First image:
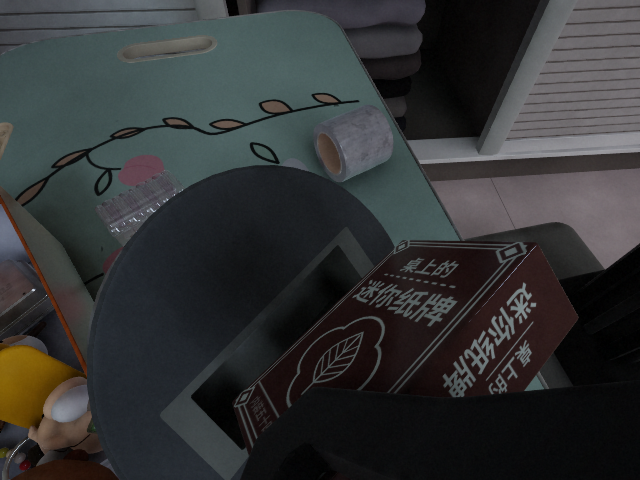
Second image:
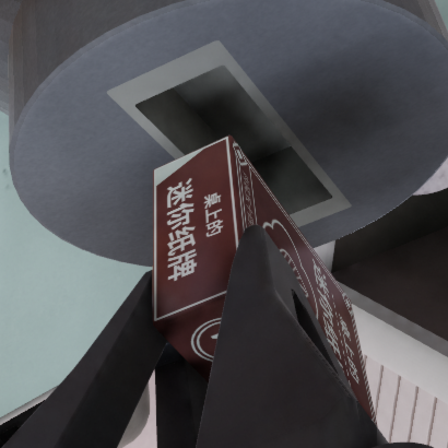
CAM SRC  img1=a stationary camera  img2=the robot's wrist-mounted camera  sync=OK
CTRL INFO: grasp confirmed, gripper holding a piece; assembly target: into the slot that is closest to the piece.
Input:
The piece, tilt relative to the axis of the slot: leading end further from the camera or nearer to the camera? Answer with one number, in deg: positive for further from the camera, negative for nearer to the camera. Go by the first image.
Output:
9
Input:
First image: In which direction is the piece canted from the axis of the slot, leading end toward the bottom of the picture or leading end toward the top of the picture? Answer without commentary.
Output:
Up
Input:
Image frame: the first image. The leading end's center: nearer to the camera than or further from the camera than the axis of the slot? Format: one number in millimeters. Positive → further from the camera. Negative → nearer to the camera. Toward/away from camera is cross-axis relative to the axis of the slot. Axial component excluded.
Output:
2.9
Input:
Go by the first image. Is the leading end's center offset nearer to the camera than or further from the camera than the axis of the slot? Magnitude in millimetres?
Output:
Further, 2.9 mm
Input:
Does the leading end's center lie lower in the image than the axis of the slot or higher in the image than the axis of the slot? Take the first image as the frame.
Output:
Higher
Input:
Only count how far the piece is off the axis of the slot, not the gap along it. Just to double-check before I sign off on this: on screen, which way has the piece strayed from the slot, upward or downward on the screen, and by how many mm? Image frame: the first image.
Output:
Upward, 1.5 mm
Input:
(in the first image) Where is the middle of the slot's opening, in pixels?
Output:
(296, 334)
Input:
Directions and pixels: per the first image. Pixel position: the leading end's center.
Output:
(345, 338)
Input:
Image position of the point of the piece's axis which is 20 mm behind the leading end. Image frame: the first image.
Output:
(385, 363)
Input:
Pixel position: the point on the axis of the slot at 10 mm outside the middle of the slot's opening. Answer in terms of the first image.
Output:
(313, 338)
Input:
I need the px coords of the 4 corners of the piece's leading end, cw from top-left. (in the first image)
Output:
(230, 401), (402, 238), (435, 288), (279, 452)
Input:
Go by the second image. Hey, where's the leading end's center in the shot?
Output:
(258, 238)
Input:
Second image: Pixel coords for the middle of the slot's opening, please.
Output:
(242, 155)
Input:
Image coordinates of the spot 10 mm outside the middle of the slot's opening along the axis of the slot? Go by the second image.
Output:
(250, 190)
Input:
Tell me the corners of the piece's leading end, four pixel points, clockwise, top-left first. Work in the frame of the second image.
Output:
(151, 168), (230, 132), (351, 300), (280, 326)
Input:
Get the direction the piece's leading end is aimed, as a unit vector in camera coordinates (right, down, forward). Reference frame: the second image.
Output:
[-0.04, -0.61, 0.79]
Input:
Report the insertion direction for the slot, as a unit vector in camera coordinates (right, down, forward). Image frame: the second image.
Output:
[-0.14, -0.77, 0.63]
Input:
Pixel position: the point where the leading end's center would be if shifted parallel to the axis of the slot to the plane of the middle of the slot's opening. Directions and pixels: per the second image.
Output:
(242, 163)
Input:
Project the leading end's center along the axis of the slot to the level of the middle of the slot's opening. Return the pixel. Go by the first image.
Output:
(304, 331)
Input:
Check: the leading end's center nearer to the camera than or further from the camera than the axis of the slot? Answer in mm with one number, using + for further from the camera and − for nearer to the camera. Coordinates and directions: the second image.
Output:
3.2
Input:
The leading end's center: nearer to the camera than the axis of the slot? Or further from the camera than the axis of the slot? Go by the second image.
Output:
Further
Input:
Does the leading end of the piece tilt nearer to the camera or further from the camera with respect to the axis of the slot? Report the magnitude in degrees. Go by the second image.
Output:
Further, 14°
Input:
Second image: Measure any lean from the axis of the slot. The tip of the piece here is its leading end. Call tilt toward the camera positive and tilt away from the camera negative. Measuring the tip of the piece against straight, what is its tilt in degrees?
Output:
-14°
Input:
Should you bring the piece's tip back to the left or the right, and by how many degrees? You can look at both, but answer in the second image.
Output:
The left, 4°
